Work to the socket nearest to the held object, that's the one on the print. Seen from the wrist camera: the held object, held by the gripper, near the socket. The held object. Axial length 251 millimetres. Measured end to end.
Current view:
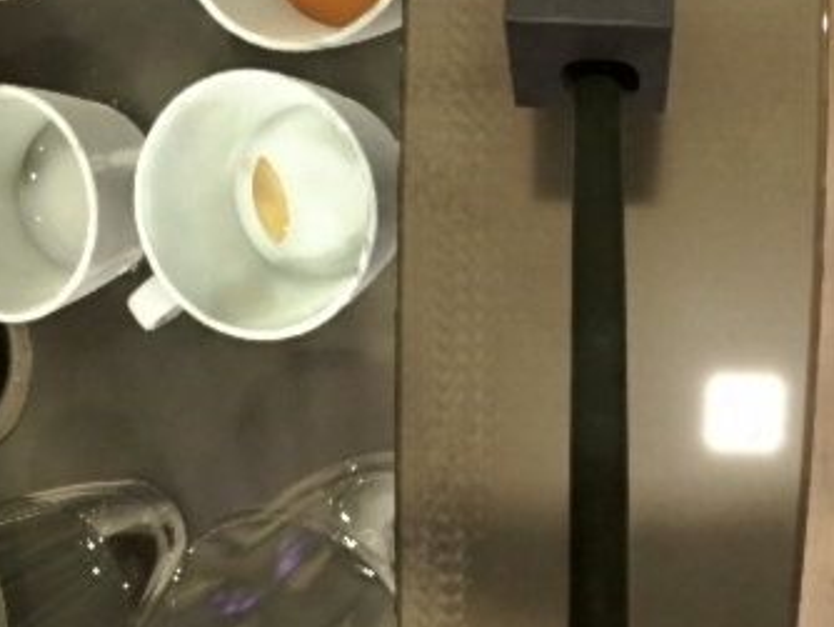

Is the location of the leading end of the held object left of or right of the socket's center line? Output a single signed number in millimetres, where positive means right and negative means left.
-0.4

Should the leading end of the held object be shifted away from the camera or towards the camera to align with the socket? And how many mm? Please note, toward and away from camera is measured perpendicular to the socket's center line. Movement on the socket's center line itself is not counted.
3.0 mm away

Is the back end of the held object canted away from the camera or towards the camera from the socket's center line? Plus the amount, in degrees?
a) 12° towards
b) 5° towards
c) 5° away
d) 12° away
a

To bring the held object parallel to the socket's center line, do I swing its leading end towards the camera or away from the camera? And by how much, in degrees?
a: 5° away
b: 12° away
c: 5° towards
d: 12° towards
d

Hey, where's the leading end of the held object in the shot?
(597, 86)

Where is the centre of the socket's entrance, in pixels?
(599, 80)

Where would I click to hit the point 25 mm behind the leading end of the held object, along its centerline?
(598, 216)

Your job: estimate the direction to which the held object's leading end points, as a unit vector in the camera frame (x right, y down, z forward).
[0.02, -0.73, 0.68]

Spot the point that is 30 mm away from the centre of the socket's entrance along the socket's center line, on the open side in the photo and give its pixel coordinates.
(589, 253)

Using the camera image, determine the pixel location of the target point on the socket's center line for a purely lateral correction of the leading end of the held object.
(598, 95)

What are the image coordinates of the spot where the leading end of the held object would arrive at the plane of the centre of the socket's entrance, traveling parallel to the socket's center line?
(598, 71)
